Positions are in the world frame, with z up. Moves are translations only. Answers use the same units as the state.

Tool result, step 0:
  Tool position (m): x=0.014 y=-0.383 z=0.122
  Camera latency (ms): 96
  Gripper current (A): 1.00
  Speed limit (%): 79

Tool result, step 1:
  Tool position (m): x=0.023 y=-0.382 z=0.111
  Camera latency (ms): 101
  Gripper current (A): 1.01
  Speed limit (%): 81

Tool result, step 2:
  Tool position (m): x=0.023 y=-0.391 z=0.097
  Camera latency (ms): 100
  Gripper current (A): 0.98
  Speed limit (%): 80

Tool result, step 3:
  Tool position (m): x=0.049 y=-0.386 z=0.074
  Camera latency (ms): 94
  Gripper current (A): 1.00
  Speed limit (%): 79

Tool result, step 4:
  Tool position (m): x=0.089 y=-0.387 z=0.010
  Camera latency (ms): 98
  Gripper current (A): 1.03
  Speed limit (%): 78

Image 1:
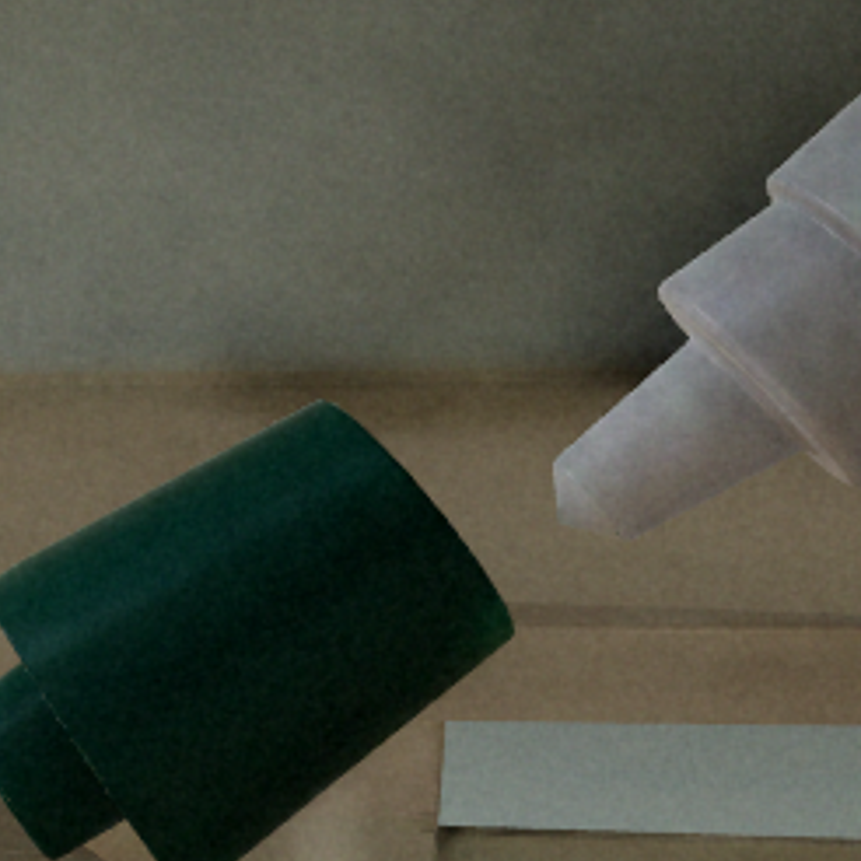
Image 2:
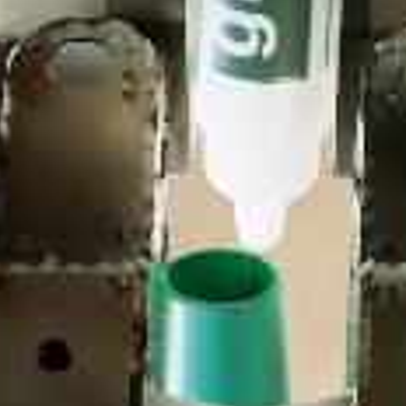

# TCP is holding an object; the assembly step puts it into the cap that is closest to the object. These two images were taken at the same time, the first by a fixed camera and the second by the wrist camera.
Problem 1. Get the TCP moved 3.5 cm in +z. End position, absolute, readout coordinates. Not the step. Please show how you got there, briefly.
Now at x=0.089 y=-0.387 z=0.010
Move by x=0.000 y=0.000 z=0.035
x: 0.089 + 0.000 = 0.089
y: -0.387 + 0.000 = -0.387
z: 0.010 + 0.035 = 0.045
Answer: x=0.089 y=-0.387 z=0.045
